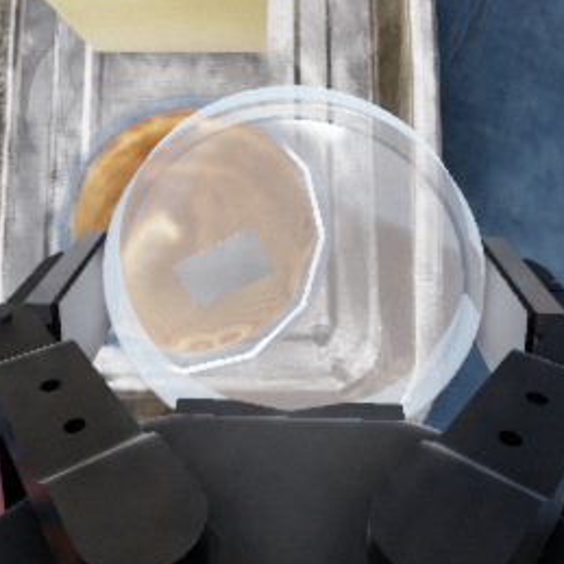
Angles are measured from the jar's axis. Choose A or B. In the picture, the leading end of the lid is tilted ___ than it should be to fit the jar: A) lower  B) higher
B
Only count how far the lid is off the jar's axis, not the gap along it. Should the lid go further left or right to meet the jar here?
left
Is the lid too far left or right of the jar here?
right
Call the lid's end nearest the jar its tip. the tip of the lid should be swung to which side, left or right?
left
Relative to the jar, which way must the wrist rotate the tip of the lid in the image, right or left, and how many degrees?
Left, 5 degrees
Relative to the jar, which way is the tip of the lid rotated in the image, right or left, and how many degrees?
Right, 5 degrees
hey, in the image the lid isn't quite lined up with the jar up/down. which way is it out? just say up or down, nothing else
down
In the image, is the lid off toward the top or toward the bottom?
Bottom
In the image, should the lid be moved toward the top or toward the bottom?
Top
